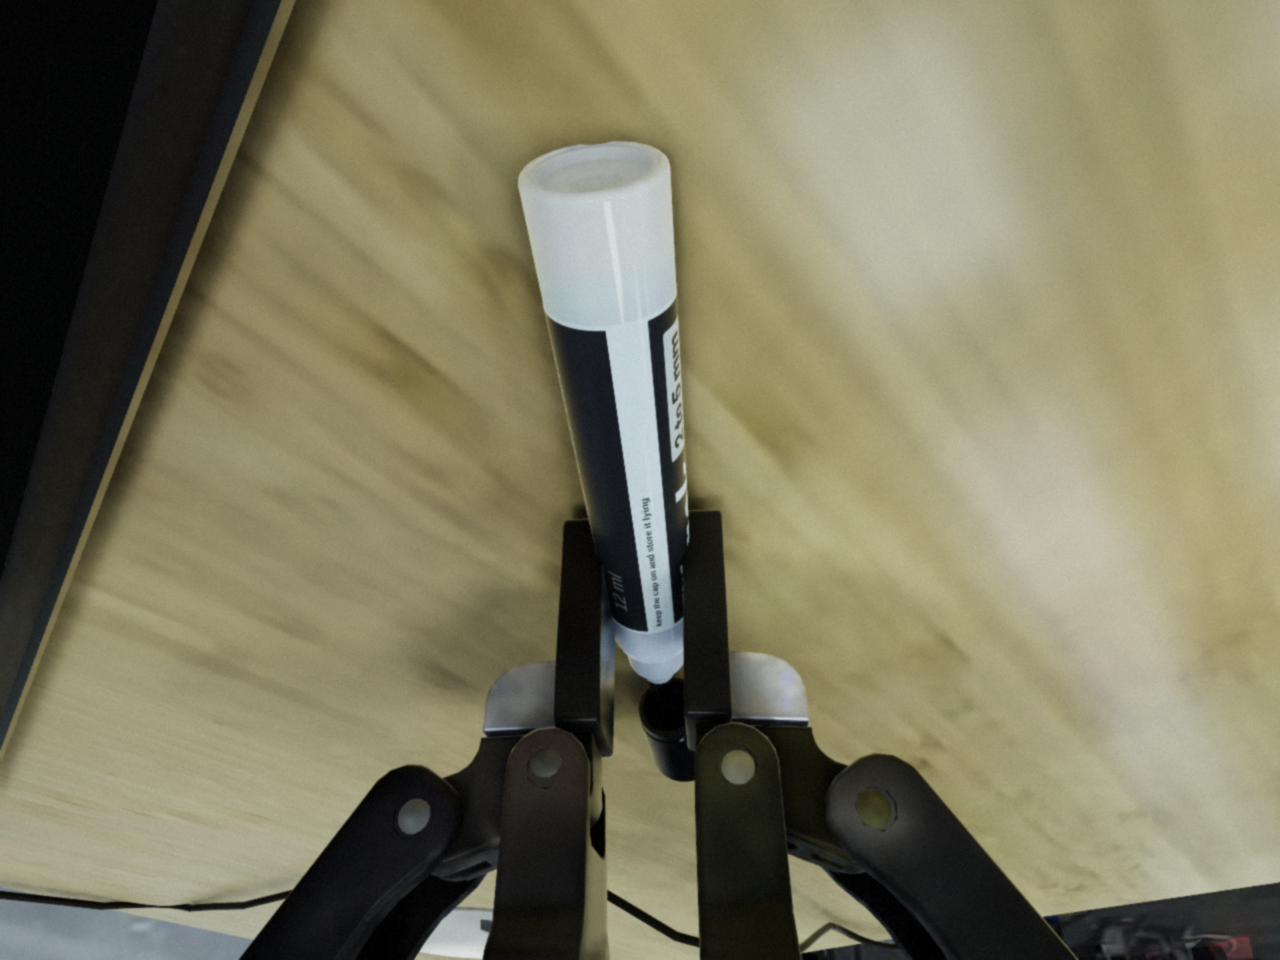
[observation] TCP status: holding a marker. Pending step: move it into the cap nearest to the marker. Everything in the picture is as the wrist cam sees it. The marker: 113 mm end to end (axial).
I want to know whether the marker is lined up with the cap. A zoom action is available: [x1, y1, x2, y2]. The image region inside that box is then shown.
[550, 580, 750, 780]
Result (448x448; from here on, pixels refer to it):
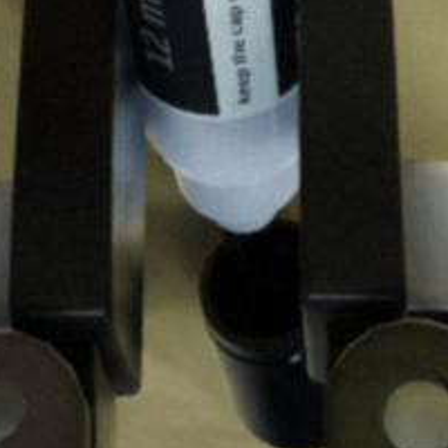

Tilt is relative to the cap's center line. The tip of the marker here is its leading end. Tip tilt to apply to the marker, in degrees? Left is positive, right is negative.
-8°

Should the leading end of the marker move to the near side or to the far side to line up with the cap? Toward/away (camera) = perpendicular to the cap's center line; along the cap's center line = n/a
Far side

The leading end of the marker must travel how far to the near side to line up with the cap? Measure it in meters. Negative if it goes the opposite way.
-0.0030

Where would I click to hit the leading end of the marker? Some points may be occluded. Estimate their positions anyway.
(240, 241)

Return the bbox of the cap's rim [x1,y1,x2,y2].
[208, 225, 326, 338]

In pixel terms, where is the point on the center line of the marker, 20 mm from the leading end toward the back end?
(223, 124)

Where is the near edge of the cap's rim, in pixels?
(289, 333)

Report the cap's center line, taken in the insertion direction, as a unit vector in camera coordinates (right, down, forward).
[0.22, 0.68, 0.69]

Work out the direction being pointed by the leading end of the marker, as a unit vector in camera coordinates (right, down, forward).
[0.09, 0.73, 0.68]

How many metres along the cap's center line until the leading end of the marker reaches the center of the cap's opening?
0.0145 m

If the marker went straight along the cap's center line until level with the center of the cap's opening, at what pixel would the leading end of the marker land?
(268, 308)

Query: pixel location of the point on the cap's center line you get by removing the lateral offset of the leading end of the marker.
(238, 213)

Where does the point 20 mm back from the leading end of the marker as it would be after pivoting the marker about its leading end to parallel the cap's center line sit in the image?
(194, 134)
